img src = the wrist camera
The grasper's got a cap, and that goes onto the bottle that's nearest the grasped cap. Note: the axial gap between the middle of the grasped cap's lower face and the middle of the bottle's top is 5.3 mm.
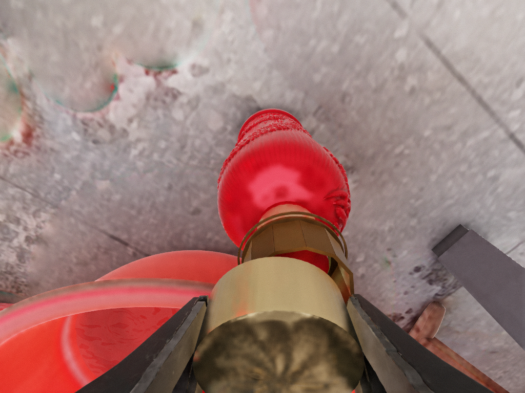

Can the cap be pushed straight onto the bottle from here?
No. Move the cap 9.1 mm to the right and 1.2 mm toward the viewer. Then push it straight on.
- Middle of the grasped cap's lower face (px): (275, 309)
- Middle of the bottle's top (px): (298, 293)
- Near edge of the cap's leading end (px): (267, 256)
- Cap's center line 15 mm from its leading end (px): (277, 349)
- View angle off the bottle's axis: 45°
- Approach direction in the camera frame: [-0.01, -0.42, 0.91]
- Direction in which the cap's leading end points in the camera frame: [0.01, -0.42, 0.91]
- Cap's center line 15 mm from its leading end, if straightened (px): (278, 348)
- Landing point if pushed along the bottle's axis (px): (274, 298)
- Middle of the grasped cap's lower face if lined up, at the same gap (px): (300, 304)
